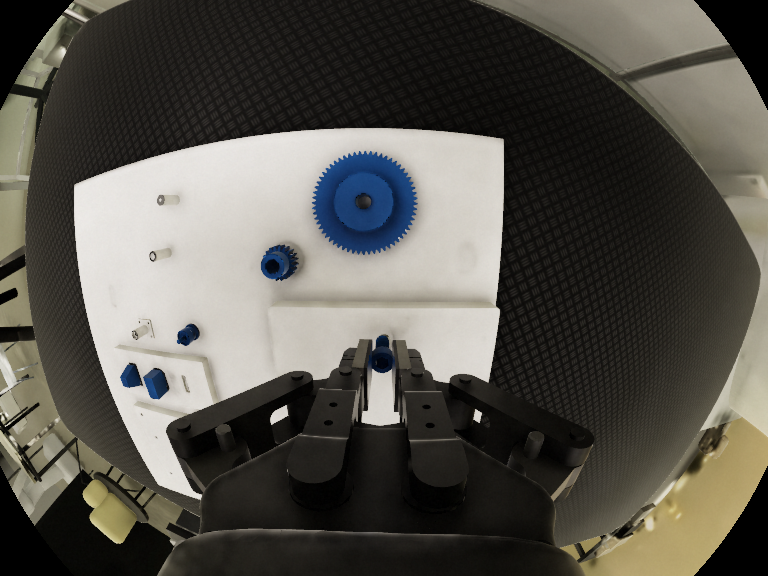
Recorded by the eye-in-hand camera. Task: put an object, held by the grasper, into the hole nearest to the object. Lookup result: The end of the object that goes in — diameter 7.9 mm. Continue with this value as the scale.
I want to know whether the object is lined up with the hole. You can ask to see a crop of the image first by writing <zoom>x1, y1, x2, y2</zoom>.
<zoom>320, 290, 420, 390</zoom>
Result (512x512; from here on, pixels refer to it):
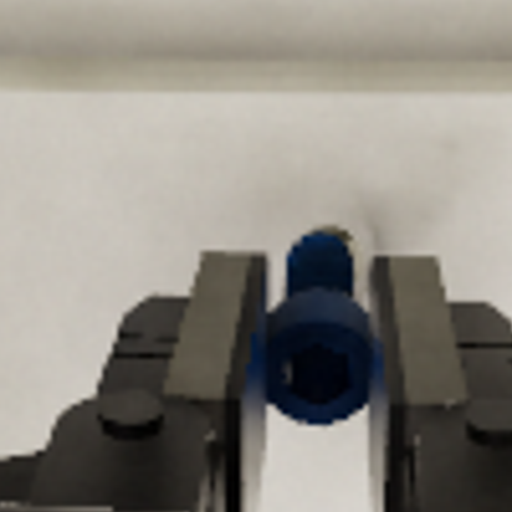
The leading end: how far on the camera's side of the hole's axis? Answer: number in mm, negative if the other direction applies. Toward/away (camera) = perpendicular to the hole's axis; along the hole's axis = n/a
+3.6
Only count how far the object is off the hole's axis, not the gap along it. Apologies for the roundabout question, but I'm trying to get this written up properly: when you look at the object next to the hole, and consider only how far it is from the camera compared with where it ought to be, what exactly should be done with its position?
Move it farther from the camera
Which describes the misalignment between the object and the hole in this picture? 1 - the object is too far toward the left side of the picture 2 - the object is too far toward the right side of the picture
1
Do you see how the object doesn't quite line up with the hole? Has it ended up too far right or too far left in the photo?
It's ended up too far left.
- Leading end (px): [319, 260]
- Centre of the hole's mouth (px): [328, 261]
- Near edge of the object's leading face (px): [317, 230]
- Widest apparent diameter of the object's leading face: 67 px
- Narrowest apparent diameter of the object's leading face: 60 px
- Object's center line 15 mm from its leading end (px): [318, 318]
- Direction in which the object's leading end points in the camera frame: [0.00, -0.25, 0.97]
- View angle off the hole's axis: 25°
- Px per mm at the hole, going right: 8.1
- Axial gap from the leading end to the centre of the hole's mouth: 7.6 mm
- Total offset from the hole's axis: 3.7 mm
